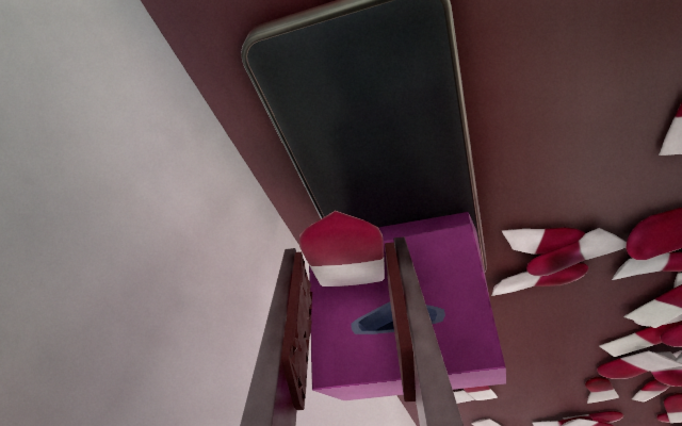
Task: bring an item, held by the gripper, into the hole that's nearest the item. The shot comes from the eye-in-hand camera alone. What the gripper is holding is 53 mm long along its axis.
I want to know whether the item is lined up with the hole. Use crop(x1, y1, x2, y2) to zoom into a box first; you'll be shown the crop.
crop(170, 120, 470, 420)
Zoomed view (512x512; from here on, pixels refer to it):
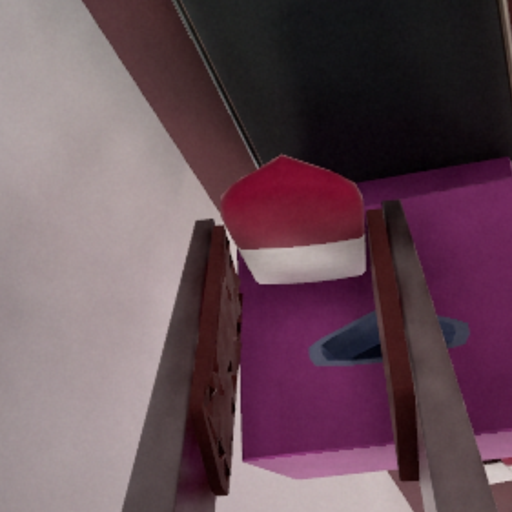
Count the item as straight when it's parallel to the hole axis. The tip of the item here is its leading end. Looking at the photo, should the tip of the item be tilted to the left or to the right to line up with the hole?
To the right.
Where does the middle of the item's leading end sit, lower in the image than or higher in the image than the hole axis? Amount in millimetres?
Higher, 13 mm
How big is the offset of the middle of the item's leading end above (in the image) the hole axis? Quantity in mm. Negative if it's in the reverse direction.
13
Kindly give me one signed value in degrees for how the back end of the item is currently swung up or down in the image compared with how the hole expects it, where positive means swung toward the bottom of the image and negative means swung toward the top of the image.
+2.8°
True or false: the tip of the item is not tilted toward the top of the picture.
False
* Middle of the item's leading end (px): (310, 271)
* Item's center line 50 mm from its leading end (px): (283, 176)
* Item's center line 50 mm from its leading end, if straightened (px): (219, 169)
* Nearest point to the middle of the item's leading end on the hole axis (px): (379, 326)
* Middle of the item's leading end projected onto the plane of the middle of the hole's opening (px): (317, 280)
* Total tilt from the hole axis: 12.7 deg
